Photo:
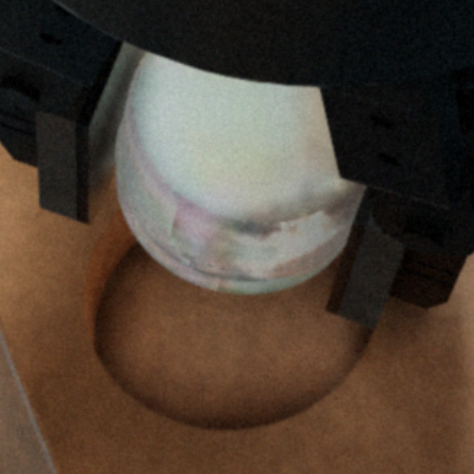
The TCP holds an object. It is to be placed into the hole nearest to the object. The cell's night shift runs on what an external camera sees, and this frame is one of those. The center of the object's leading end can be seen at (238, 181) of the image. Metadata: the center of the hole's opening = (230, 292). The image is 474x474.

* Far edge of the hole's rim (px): (207, 162)
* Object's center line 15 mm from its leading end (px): (253, 124)
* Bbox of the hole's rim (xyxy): [84, 160, 378, 429]
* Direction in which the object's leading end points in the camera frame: [-0.04, 0.39, 0.92]
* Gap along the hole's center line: 14 mm
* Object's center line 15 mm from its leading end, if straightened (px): (229, 123)
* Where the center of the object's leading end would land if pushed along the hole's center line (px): (247, 231)
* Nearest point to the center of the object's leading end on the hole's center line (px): (221, 243)
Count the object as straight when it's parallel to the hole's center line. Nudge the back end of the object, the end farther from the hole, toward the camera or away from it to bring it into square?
Away from it
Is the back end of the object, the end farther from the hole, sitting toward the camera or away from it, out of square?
Toward the camera
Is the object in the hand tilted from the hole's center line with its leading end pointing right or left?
Left
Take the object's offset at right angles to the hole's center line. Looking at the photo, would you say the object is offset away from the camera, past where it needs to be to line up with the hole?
Yes
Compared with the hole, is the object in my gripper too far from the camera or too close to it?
It's too far from the camera.
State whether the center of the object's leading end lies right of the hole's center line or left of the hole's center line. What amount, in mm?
Right, 3 mm
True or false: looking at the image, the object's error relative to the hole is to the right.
True
